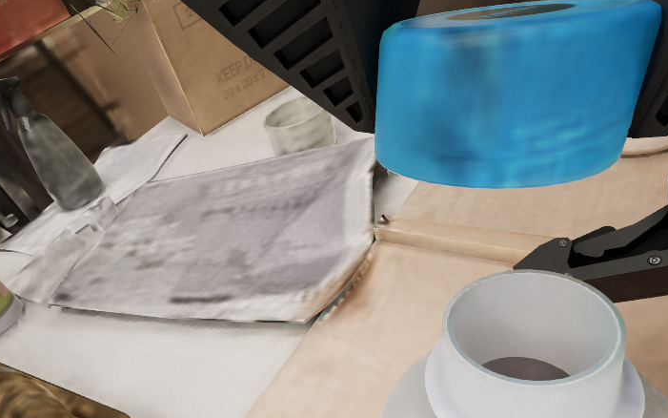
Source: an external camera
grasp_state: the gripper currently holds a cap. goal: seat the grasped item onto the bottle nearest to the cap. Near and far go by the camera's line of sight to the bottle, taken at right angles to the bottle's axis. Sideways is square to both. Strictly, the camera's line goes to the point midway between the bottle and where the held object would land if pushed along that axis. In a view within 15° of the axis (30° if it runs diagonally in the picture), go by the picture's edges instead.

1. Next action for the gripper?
Swing the cap's back end 9 degrees left and 13 degrees to the near side, pivoting on its lower end. Shift the cap 5.5 mm right and 10.6 mm to the near side. Then guide it straight on.
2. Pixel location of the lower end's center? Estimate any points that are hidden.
(485, 149)
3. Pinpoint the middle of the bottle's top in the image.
(526, 323)
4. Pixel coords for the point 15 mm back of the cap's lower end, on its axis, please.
(504, 30)
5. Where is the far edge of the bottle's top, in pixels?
(524, 268)
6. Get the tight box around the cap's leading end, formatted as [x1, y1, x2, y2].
[374, 121, 619, 190]
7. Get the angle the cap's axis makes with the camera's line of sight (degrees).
73 degrees
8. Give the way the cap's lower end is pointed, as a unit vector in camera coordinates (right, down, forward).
[0.12, 0.83, 0.54]
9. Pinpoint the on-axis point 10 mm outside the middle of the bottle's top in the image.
(528, 278)
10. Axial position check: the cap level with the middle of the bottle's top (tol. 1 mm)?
No
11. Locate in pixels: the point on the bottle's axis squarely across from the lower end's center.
(532, 188)
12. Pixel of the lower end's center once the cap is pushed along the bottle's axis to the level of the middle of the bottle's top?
(488, 276)
